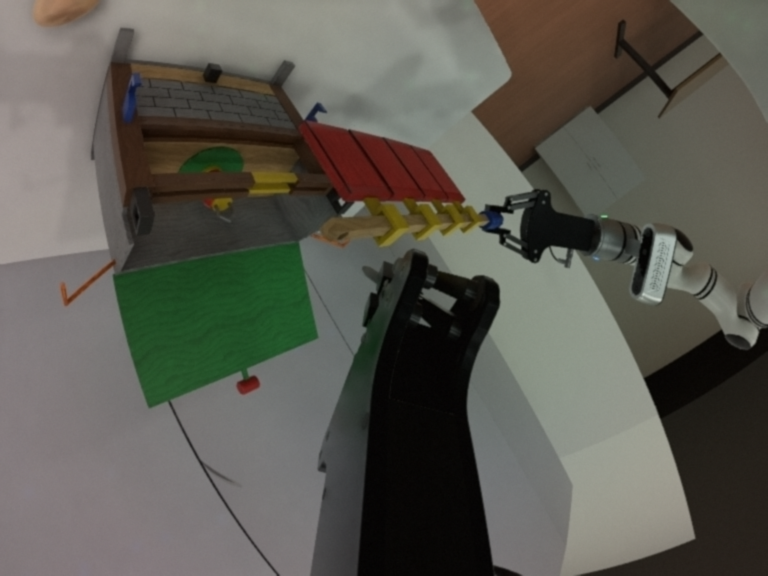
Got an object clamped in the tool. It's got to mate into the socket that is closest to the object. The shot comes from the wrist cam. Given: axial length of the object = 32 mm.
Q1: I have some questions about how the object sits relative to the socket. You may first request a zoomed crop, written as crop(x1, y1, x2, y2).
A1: crop(320, 200, 420, 300)
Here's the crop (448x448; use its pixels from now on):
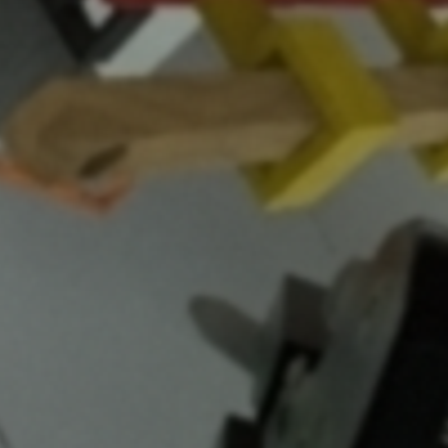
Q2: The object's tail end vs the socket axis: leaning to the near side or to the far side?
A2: near side
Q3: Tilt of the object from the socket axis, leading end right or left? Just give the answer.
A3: left
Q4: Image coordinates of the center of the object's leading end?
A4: (192, 302)
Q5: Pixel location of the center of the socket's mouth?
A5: (103, 161)
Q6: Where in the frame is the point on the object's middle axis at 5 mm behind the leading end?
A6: (224, 326)
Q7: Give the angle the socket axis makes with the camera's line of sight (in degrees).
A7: 70°
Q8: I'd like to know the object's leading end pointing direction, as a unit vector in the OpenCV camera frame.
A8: [-0.72, -0.54, 0.43]
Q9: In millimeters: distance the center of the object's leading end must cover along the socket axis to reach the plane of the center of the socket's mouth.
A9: 20.0 mm
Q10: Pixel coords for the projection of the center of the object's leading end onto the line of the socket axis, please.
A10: (192, 307)
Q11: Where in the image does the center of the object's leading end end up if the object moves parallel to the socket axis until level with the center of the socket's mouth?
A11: (103, 154)
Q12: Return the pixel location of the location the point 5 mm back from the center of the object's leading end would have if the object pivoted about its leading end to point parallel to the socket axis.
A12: (215, 340)
